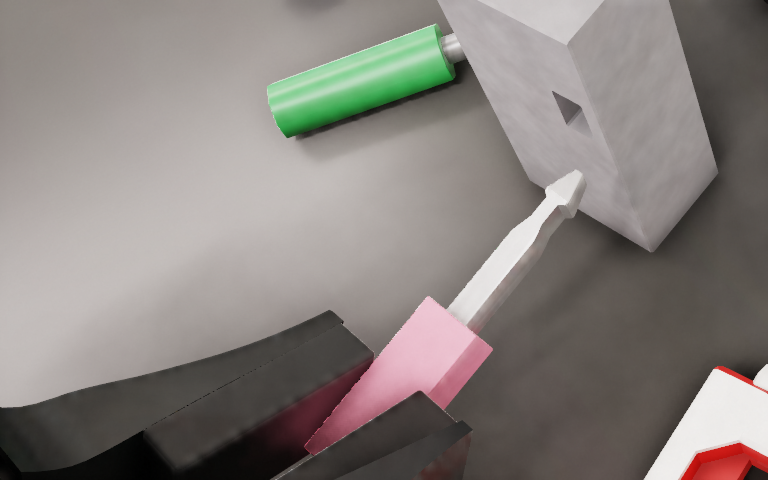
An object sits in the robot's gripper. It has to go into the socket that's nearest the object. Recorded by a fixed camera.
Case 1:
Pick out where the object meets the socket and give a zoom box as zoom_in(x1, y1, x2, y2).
zoom_in(430, 0, 740, 310)
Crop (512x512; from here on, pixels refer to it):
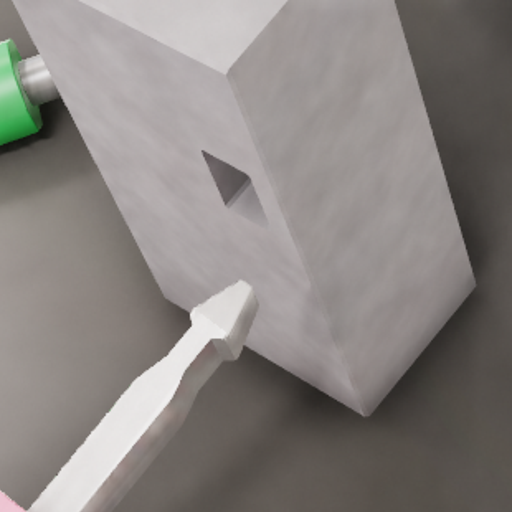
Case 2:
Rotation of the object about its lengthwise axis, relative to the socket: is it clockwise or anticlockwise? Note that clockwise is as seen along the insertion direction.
clockwise
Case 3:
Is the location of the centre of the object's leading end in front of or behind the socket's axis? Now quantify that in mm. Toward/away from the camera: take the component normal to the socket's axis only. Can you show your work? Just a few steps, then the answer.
Leading end at (250, 291), socket at (237, 191)
Gap along the axis ≈ 9.4 mm
Pushed straight in, it lands at (302, 230)
Its miss has a component of 12.0 px toward the viewer
Scale that way ≈ 2.81 px/mm
Offset = 12.0 / 2.81 = 4.3 mm
=> in front, 4.3 mm
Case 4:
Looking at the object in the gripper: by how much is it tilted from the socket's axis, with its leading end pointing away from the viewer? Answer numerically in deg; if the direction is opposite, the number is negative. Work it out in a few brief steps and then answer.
If it were straight, the object would be seen about 73° from end-on
It's seen about 82° from end-on
Its rear end leans 82 - 73 = 9° away from the viewer, so its leading end points toward the viewer
=> -9
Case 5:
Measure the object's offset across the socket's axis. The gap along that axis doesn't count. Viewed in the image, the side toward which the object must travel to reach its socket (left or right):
Left
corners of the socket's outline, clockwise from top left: (200, 148), (249, 175), (273, 233), (226, 207)
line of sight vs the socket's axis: 72°
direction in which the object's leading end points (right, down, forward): [0.64, -0.77, 0.01]
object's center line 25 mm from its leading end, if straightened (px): (110, 457)
